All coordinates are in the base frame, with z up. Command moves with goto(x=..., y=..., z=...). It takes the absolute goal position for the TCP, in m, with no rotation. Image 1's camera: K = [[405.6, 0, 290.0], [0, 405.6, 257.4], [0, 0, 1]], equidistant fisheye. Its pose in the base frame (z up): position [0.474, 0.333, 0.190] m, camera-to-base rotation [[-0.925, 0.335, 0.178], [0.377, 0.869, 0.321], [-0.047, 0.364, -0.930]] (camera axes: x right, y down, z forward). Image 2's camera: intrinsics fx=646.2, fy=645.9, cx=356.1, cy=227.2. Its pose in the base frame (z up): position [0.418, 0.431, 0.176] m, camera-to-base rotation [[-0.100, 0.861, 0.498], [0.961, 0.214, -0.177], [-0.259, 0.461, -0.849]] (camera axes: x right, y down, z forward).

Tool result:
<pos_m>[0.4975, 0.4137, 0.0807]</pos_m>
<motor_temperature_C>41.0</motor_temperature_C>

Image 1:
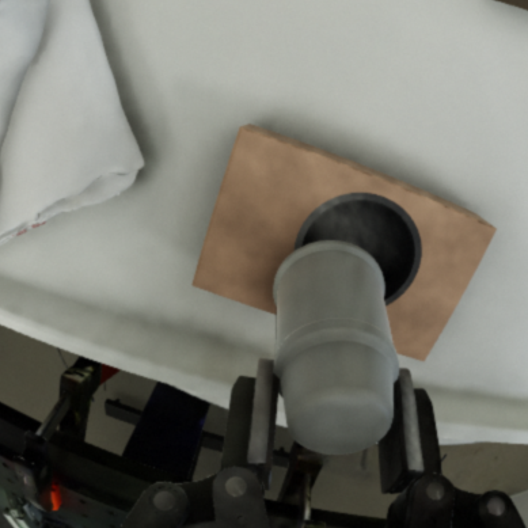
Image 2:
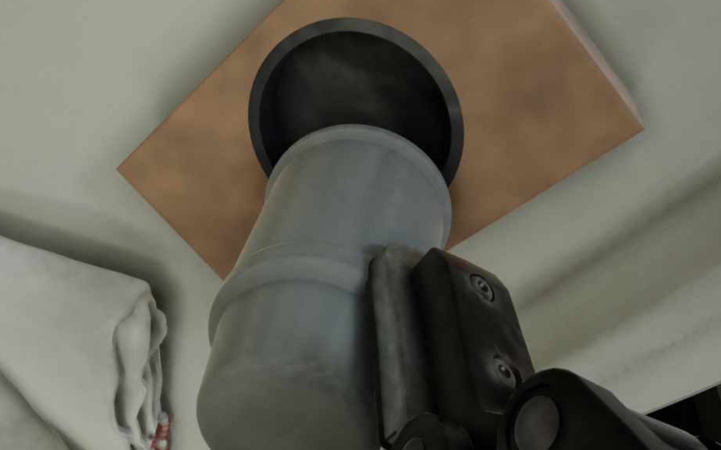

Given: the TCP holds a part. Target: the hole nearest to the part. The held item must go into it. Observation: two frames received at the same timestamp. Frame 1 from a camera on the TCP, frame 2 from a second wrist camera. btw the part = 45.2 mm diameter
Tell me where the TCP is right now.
[0.4975, 0.4137, 0.0807]
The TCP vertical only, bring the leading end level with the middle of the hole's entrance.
goto(x=0.4975, y=0.4137, z=0.0718)
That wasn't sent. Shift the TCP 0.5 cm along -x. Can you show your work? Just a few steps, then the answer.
Now at [0.4975, 0.4137, 0.0807]
Move by [-0.0050, 0.0000, 0.0000]
x: 0.4975 - 0.0050 = 0.4925
y: 0.4137 + 0.0000 = 0.4137
z: 0.0807 + 0.0000 = 0.0807
Answer: goto(x=0.4925, y=0.4137, z=0.0807)
